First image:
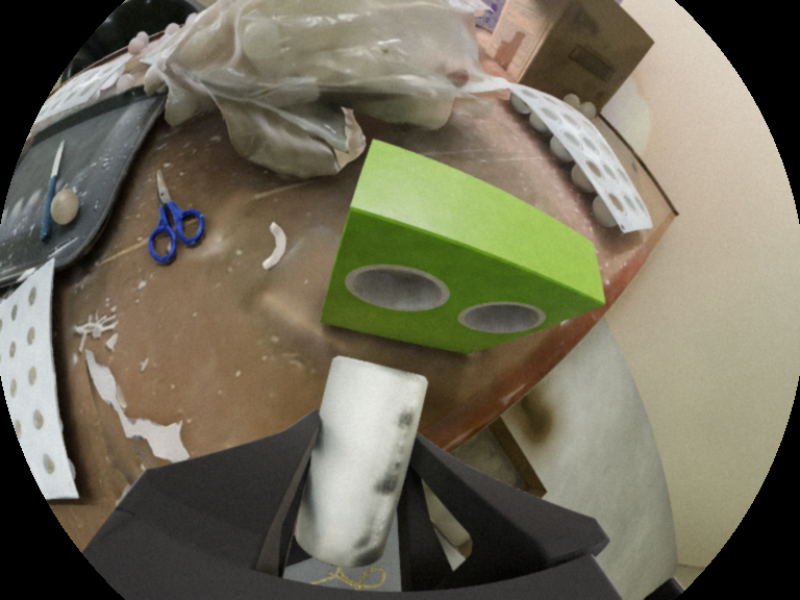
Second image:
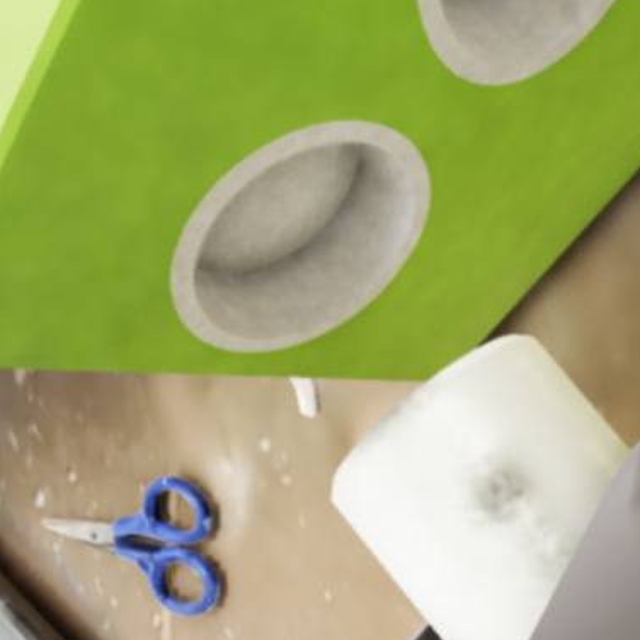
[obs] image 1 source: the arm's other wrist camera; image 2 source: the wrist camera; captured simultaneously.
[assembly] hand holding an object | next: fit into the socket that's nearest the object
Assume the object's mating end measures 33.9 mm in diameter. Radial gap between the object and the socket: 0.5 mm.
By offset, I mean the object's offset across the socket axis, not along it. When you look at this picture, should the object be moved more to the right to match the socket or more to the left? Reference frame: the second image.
right

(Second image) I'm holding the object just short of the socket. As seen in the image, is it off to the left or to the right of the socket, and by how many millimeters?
To the left, 2 mm

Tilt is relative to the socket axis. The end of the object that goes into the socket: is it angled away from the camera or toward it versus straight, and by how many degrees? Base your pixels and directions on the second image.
Toward the camera, 8°
